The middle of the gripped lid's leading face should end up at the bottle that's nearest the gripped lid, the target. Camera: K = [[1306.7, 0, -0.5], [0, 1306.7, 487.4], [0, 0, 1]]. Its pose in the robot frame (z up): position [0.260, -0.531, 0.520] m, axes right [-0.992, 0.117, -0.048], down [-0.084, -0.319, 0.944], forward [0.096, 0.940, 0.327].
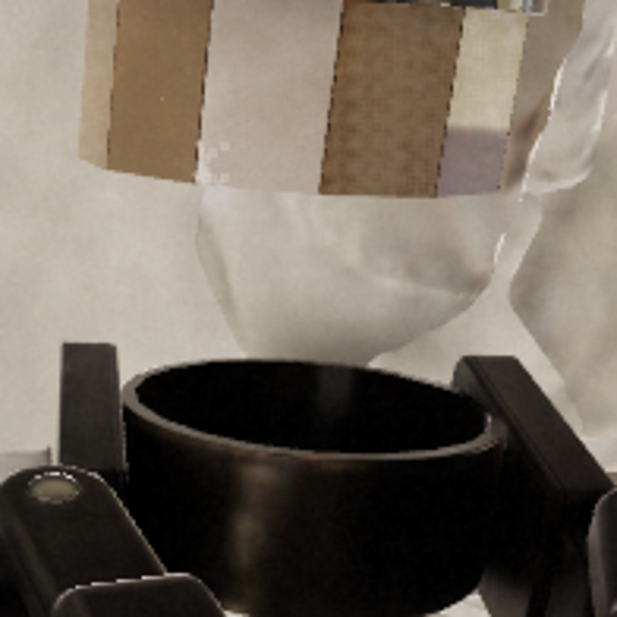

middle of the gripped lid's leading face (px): (308, 401)
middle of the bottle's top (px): (285, 171)
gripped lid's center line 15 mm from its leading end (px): (295, 522)
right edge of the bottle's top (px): (502, 186)
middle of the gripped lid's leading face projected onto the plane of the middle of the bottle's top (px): (340, 157)
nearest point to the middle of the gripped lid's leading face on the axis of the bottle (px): (252, 453)
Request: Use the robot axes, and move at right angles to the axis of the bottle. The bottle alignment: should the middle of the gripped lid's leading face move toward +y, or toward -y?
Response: -y
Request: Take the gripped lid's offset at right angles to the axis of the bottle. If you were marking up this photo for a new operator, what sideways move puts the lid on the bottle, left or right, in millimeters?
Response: Left, 5.2 mm
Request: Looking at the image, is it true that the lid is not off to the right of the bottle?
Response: No
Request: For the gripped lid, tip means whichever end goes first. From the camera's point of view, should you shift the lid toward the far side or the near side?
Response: The near side
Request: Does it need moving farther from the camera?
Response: No.
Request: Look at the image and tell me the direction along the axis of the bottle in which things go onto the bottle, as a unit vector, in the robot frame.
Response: [0.00, 0.00, -1.00]
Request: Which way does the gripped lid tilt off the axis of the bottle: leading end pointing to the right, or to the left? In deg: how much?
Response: left, 1°
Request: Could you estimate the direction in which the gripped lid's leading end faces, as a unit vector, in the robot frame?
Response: [0.02, 0.00, -1.00]
